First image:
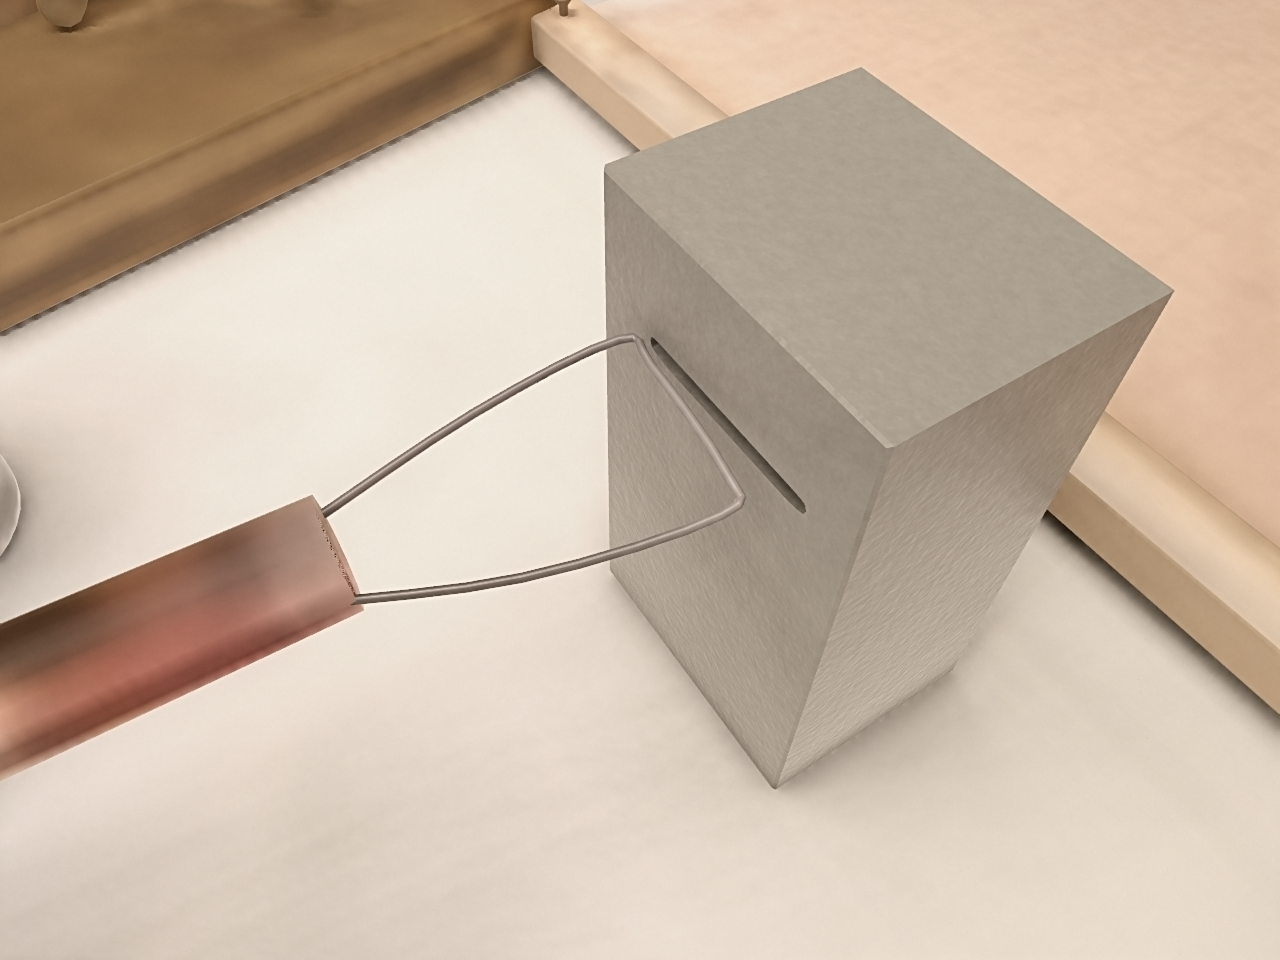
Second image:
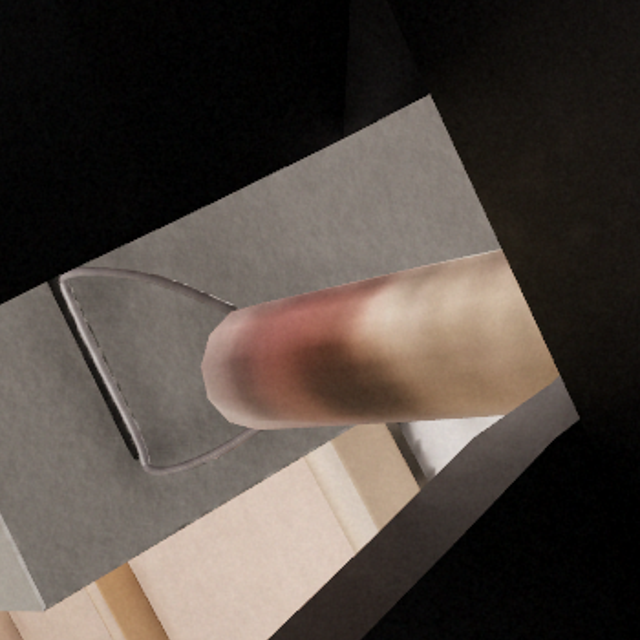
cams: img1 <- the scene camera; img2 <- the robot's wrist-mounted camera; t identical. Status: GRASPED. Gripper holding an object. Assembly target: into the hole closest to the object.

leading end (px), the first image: (692, 408)
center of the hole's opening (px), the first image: (722, 421)
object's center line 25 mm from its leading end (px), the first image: (532, 480)
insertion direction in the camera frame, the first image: [0.84, -0.43, 0.34]
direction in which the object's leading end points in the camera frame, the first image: [0.89, -0.41, 0.21]
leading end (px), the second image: (103, 376)
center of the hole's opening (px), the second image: (93, 355)
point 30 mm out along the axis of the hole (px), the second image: (146, 329)
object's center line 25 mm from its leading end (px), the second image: (168, 365)
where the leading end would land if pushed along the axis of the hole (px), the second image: (98, 378)
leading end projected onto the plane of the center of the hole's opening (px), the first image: (708, 401)

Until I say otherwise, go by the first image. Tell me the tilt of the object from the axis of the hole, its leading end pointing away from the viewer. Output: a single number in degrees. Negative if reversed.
-8

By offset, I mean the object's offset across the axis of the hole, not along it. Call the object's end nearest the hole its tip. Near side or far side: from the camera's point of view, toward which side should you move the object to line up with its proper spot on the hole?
Near side

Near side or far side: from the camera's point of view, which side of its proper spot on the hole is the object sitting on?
Far side

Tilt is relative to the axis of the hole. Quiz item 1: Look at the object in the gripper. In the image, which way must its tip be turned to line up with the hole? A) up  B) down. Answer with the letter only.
A

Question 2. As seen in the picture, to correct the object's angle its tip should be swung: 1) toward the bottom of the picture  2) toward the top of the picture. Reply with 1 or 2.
2

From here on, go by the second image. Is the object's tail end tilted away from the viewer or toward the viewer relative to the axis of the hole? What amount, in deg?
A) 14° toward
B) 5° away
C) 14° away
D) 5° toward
B

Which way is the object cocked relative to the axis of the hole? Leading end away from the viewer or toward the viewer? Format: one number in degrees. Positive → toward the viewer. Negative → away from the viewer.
5
